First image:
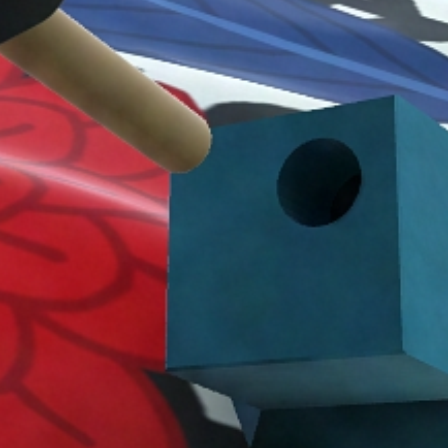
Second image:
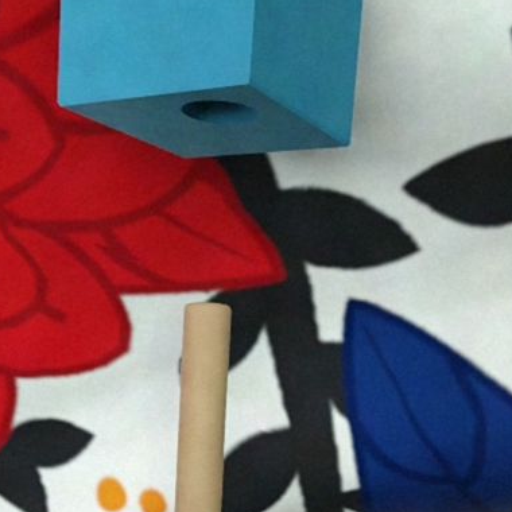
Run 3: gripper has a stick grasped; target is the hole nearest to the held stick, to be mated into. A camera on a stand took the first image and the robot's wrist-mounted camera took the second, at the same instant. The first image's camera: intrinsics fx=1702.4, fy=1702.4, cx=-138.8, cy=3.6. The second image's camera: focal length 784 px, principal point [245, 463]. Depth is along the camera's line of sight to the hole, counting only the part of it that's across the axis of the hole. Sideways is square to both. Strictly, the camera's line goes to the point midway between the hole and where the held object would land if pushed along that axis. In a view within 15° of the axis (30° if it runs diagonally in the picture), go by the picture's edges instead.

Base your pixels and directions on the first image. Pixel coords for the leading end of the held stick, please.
[185, 145]
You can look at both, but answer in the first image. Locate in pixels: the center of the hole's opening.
[318, 182]
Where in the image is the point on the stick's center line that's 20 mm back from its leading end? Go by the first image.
[99, 82]
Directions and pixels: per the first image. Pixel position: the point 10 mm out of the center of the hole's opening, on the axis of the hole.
[280, 159]
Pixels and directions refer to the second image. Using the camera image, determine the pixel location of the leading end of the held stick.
[207, 304]
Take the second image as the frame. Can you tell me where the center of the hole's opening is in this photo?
[221, 113]
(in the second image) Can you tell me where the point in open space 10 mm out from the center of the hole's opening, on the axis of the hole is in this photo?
[216, 180]
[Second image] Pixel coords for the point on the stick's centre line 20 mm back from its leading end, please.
[201, 426]
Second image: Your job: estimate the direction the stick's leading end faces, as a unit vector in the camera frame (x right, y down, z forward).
[0.05, -1.00, -0.08]
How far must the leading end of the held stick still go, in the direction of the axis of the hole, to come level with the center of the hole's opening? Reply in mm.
29 mm
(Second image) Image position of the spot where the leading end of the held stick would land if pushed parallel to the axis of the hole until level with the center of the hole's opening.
[219, 120]
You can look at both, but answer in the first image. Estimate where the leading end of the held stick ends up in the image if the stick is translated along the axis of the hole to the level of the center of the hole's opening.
[301, 210]
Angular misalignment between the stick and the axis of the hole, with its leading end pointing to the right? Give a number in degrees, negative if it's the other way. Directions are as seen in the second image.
-1
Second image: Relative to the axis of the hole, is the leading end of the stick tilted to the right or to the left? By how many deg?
1 deg left
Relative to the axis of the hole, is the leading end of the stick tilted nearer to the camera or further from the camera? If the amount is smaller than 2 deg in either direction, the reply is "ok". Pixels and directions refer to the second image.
further
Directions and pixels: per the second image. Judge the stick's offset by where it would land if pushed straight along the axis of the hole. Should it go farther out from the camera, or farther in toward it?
Farther in toward the camera, 4 mm.
